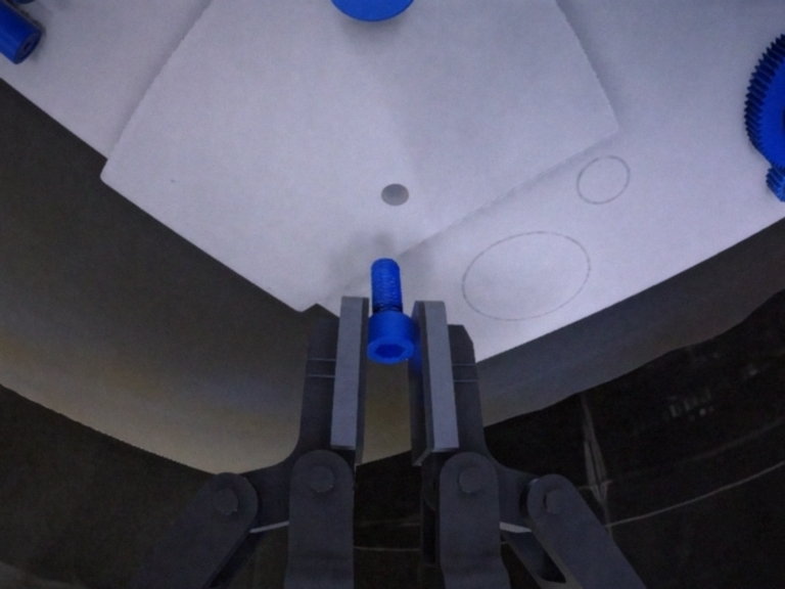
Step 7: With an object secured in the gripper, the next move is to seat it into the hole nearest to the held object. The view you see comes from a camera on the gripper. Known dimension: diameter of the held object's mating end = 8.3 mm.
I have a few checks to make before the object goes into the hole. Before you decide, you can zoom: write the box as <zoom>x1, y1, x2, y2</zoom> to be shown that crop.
<zoom>220, 100, 490, 370</zoom>
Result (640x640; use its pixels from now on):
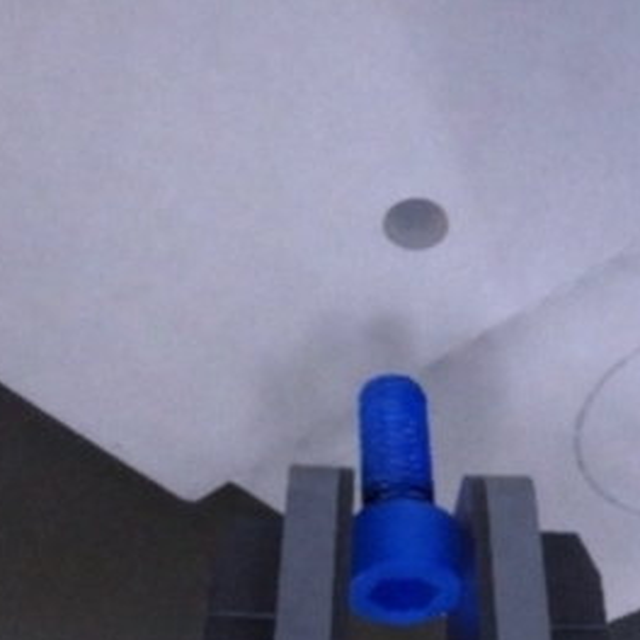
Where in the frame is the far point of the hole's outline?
(415, 250)
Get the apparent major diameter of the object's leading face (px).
67 px
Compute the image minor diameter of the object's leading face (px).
45 px
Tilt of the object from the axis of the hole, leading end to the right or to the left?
Left
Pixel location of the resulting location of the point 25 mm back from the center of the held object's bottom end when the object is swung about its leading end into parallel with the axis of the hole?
(388, 567)
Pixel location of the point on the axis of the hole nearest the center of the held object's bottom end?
(416, 363)
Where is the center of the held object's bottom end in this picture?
(392, 396)
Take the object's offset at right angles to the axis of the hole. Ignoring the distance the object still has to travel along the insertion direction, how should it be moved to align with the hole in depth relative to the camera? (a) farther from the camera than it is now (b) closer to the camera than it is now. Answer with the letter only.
b
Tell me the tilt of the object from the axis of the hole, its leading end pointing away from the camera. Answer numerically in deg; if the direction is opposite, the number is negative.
-1
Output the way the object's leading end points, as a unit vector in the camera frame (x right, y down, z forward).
[-0.06, -0.78, 0.62]
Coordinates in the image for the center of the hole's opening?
(416, 225)
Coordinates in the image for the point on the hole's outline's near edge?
(416, 199)
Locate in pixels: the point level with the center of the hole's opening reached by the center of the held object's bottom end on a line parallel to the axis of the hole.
(395, 257)
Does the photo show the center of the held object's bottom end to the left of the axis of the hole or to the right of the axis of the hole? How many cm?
Left, 0.3 cm
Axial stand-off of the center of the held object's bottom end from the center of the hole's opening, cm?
2.7 cm
